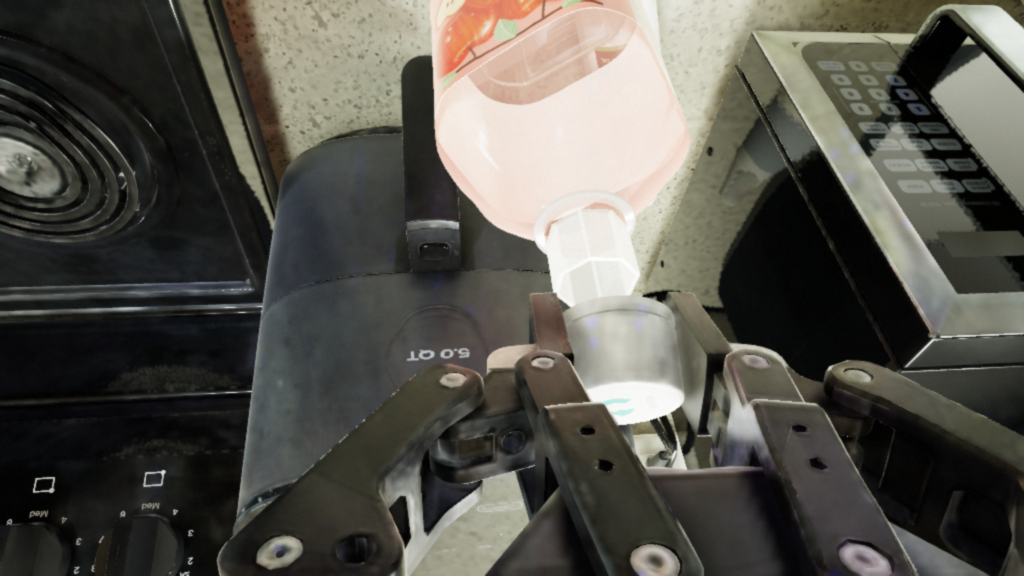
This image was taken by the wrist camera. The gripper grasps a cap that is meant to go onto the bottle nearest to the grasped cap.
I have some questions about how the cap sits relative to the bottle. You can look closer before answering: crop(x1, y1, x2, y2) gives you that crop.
crop(460, 160, 810, 510)
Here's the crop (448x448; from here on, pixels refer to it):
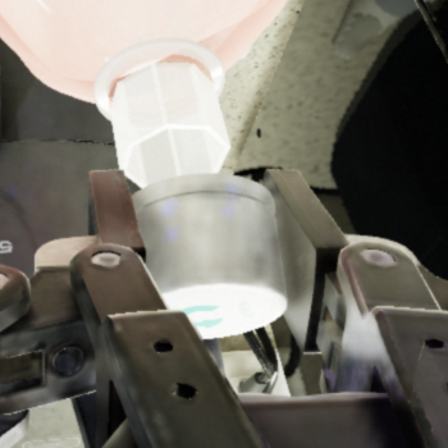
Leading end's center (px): [196, 209]
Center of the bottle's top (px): [174, 158]
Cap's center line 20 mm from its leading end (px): [207, 299]
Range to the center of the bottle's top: 19.0 cm
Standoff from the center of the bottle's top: 21.2 mm
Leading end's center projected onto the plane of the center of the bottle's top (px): [178, 131]
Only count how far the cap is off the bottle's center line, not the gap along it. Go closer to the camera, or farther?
Farther.
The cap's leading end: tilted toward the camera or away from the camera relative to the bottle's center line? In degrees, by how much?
Toward, 4.9°
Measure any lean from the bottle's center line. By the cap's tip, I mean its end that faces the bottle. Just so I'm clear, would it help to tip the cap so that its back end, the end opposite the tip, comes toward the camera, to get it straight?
Yes
